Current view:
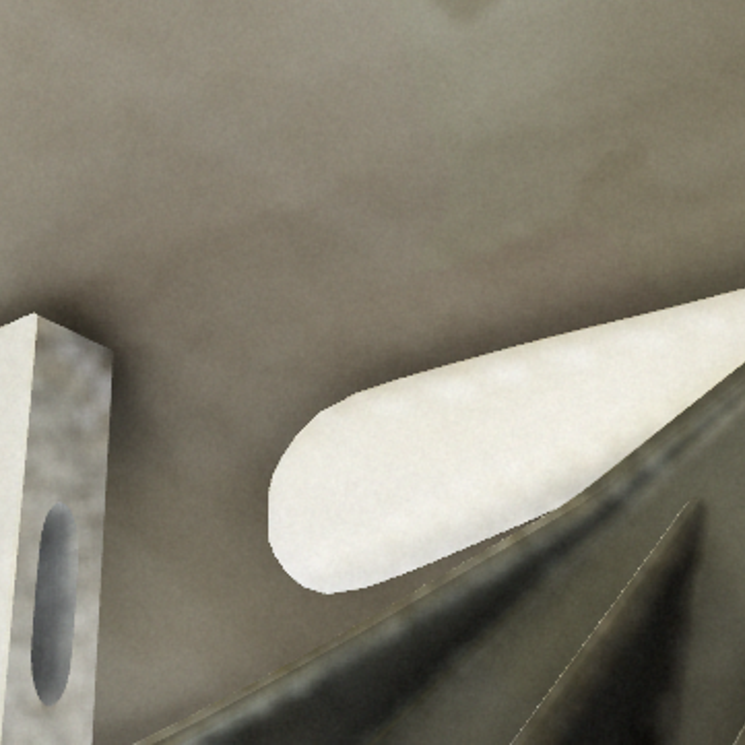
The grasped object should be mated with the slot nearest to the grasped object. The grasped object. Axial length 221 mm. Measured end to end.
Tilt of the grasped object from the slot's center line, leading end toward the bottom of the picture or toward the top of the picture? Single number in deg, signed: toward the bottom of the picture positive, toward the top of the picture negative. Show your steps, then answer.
Leading end at (271, 518)
50 mm back along its center line: (664, 378)
If it were straight, that would be at (668, 373)
The difference has a component of 3.2 px toward the bottom of the picture
At about 10.43 px/mm, that's 3.2 / 10.43 = 0.3 mm
Its back end leans asin(0.3 / 50) = 0° that way
Answer: 0
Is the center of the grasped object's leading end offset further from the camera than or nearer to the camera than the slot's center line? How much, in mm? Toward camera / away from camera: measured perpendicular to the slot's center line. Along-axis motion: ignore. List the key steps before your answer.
Leading end at (271, 518), slot at (55, 600)
Gap along the axis ≈ 22.0 mm
Pushed straight in, it lands at (119, 574)
Its miss has a component of 68.4 px further from the camera
Scale that way ≈ 6.3 px/mm
Offset = 68.4 / 6.3 = 10.9 mm
Answer: Further, 10.9 mm
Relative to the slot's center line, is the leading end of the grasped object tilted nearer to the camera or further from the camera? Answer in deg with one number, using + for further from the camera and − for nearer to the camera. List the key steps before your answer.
Leading end at (271, 518)
50 mm back along its center line: (664, 378)
If it were straight, that would be at (668, 373)
The difference has a component of 5.9 px nearer to the camera
At about 3.76 px/mm, that's 5.9 / 3.76 = 1.6 mm
Its back end leans asin(1.6 / 50) = 2° that way, so its leading end points further from the camera
Answer: 2
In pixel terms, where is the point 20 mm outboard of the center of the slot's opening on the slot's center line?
(198, 548)
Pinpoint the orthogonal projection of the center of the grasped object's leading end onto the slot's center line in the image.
(213, 542)
